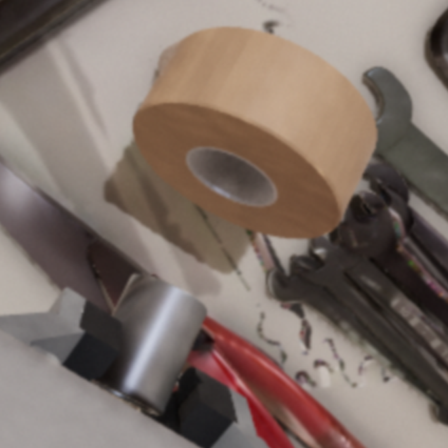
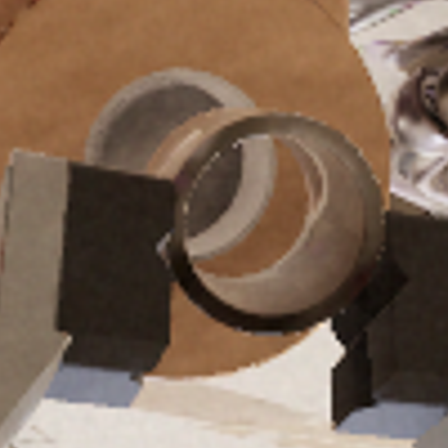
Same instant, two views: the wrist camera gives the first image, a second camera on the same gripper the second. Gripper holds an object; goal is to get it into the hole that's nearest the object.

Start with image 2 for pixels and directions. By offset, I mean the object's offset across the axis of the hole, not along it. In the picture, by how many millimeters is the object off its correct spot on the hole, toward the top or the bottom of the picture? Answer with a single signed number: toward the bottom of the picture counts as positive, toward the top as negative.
+2.0 mm
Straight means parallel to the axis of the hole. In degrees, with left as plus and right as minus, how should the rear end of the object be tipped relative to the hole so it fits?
-3°
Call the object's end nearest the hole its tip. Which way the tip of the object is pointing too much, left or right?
It points too much to the right.
